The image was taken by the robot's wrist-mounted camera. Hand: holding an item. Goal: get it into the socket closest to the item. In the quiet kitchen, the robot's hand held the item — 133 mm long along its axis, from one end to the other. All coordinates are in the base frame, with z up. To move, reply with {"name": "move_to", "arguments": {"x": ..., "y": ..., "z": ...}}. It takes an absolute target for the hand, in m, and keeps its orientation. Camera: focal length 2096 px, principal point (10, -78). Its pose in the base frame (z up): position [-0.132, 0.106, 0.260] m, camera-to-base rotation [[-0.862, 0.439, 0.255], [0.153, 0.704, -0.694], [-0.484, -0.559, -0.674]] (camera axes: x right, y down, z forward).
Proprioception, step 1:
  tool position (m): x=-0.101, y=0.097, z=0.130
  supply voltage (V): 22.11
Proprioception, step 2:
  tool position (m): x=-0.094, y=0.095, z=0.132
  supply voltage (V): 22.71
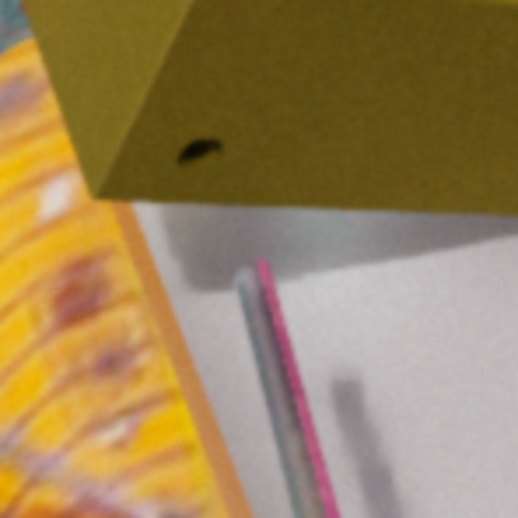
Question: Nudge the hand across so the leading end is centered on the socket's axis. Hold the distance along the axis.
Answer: {"name": "move_to", "arguments": {"x": -0.092, "y": 0.095, "z": 0.124}}
